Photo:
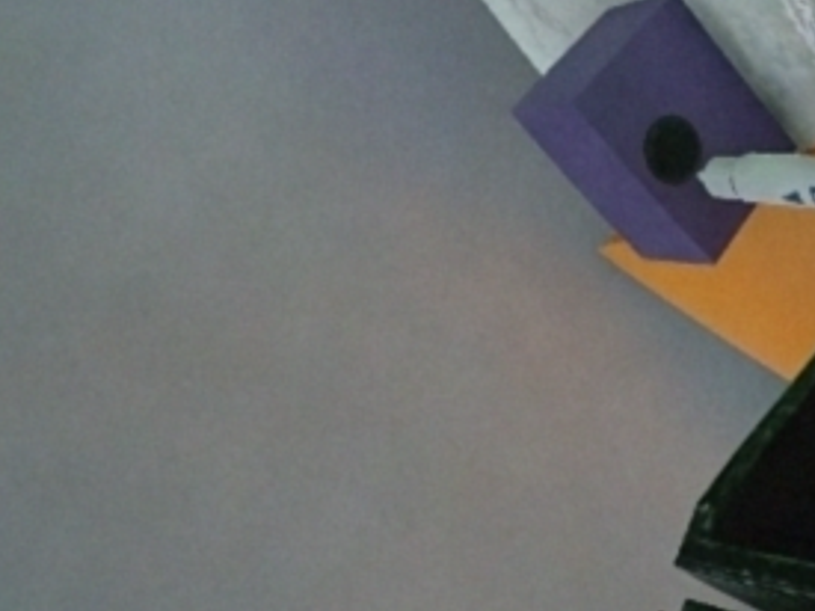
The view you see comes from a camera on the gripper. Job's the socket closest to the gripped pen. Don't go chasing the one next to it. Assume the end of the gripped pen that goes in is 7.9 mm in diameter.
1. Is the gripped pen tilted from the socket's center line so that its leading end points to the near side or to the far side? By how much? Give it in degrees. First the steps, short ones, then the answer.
Leading end at [700, 175]
20 mm back along its center line: [771, 180]
If it were straight, that would be at [763, 173]
The difference has a component of 7.9 px to the far side
At about 4.12 px/mm, that's 7.9 / 4.12 = 1.9 mm
Its back end leans asin(1.9 / 20) = 5° that way, so its leading end points to the near side
Answer: Near side, 5°
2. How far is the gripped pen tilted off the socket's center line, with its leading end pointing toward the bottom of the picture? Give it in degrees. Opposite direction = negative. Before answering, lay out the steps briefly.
Leading end at [700, 175]
20 mm back along its center line: [771, 180]
If it were straight, that would be at [763, 173]
The difference has a component of 8.2 px toward the bottom of the picture
At about 5.34 px/mm, that's 8.2 / 5.34 = 1.5 mm
Its back end leans asin(1.5 / 20) = 4° that way, so its leading end points toward the top of the picture
Answer: -4
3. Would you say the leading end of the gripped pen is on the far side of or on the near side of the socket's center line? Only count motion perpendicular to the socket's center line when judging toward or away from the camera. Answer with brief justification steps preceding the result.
Leading end at [700, 175], socket at [673, 150]
Gap along the axis ≈ 18.8 mm
Pushed straight in, it lands at [650, 176]
Its miss has a component of 24.7 px to the near side
Scale that way ≈ 3.78 px/mm
Offset = 24.7 / 3.78 = 6.5 mm
Answer: Near side
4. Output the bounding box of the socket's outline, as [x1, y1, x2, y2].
[648, 119, 698, 180]
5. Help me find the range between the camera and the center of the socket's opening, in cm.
21.4 cm
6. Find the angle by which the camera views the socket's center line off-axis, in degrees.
34°
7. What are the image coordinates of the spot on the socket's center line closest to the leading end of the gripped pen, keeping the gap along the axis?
[724, 146]
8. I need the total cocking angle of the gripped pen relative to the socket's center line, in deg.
7°
